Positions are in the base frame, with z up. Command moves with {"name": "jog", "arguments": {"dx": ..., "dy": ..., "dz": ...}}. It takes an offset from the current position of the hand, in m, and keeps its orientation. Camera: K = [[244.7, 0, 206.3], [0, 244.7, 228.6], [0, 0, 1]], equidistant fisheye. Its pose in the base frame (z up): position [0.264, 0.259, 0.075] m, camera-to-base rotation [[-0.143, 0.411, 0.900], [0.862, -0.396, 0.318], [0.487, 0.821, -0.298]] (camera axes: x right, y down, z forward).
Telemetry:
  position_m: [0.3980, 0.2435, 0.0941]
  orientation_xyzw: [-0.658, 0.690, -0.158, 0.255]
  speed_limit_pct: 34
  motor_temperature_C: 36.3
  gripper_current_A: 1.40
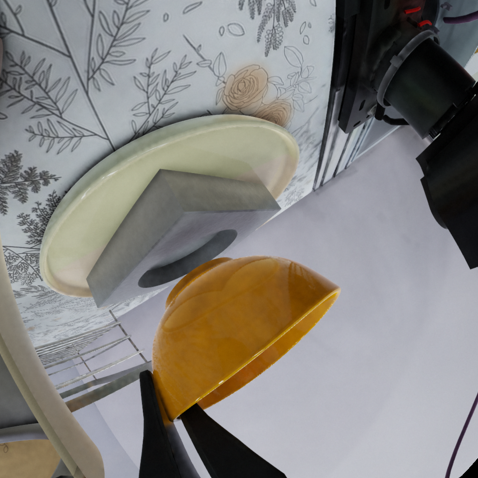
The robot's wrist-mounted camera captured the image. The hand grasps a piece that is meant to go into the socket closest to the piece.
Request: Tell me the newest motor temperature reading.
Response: 36.3 C
